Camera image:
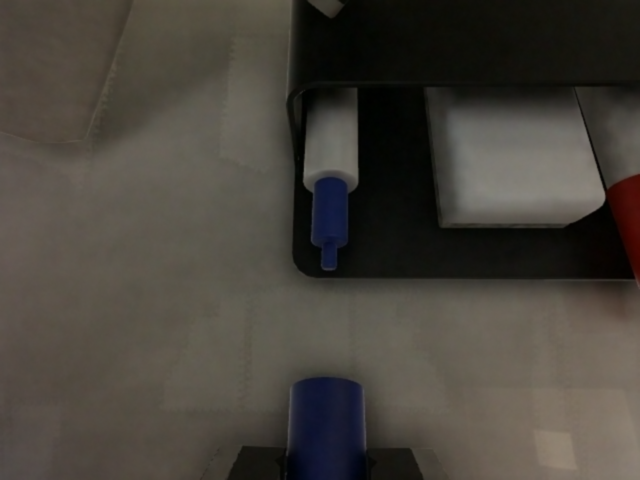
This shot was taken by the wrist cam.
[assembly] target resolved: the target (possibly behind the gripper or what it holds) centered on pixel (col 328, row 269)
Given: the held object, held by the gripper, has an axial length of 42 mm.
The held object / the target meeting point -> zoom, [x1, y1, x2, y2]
[180, 200, 460, 480]
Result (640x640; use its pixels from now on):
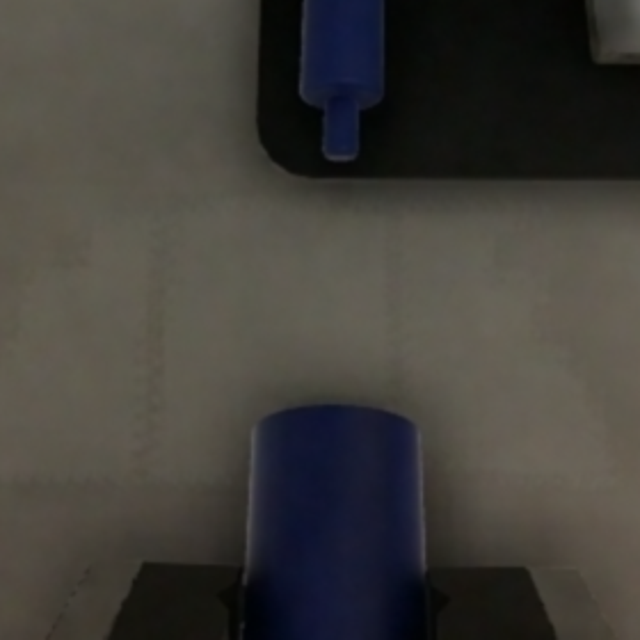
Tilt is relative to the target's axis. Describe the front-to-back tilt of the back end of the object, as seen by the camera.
Leaning toward the camera
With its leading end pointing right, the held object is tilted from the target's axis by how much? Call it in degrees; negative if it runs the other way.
0
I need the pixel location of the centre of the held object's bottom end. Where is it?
[336, 435]
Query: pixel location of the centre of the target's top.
[340, 158]
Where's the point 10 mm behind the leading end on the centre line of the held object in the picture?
[335, 533]
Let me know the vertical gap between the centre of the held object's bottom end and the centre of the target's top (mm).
32.4
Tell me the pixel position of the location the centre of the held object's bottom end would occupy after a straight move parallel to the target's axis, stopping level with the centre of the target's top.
[337, 157]
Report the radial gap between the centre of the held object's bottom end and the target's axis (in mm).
0.3
